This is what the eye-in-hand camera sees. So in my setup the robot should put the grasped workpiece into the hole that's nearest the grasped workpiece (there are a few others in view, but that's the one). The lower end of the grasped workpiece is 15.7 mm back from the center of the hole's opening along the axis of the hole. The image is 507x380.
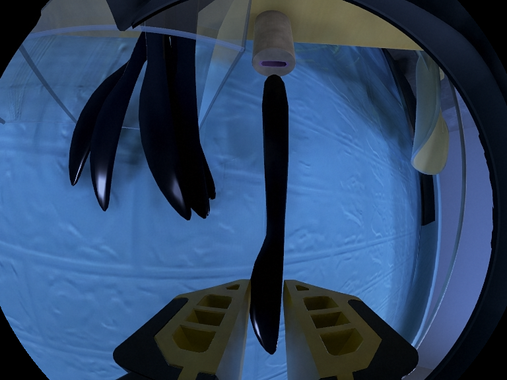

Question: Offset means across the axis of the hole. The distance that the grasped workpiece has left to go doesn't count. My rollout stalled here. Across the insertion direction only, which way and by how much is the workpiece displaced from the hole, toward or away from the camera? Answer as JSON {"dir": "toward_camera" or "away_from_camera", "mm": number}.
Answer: {"dir": "toward_camera", "mm": 5}

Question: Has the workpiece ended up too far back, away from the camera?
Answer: No

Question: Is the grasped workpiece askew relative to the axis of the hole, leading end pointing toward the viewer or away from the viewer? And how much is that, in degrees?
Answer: 4.2° toward

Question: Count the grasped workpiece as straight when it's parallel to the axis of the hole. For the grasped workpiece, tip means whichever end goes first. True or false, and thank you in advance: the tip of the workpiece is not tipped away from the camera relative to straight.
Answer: True

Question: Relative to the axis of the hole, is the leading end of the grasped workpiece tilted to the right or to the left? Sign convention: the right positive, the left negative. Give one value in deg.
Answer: 0.6

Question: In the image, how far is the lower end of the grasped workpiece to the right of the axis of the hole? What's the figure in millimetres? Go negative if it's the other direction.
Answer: 0
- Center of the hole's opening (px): (273, 63)
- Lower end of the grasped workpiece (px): (274, 75)
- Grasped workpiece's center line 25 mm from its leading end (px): (274, 113)
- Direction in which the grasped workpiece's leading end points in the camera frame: [0.04, -1.00, 0.06]
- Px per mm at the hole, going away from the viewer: 1.1
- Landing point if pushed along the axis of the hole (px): (273, 57)
